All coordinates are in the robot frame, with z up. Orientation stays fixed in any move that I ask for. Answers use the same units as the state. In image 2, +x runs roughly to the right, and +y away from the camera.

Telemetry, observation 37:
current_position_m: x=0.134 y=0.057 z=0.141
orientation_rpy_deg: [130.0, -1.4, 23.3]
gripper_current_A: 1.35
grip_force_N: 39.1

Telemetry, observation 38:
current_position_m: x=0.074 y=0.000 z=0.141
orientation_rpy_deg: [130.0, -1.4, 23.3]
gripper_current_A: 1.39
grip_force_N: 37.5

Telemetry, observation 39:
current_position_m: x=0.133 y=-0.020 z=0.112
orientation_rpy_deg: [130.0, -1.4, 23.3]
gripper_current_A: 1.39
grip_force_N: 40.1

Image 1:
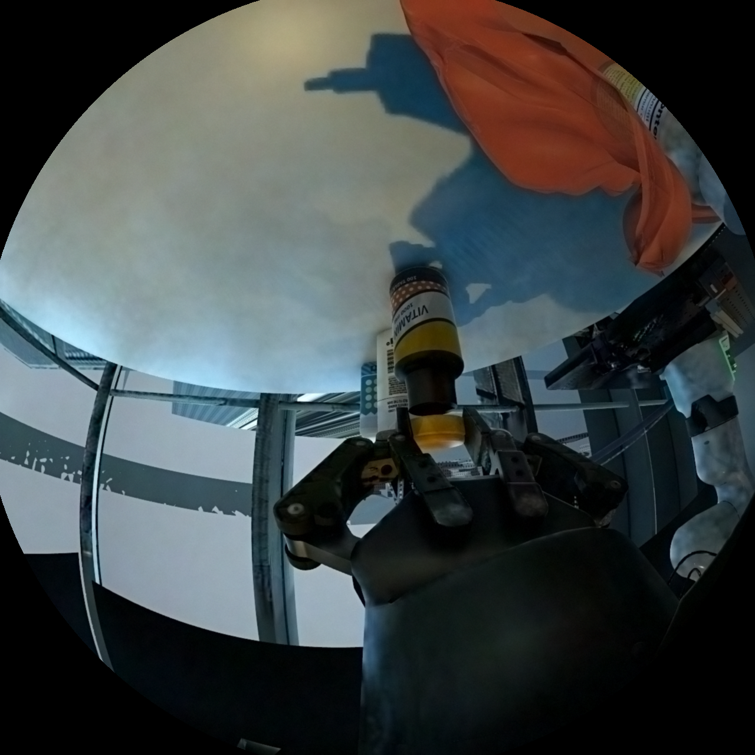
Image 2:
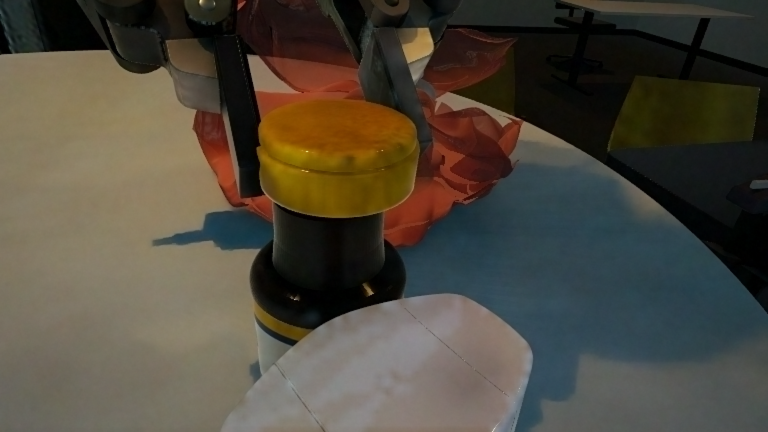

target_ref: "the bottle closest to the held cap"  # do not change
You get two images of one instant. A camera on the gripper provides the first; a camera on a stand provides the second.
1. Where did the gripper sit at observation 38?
x=0.074 y=0.000 z=0.141
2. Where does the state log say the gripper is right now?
x=0.133 y=-0.020 z=0.112
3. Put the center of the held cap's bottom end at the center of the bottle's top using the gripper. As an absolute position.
x=0.130 y=-0.015 z=0.105
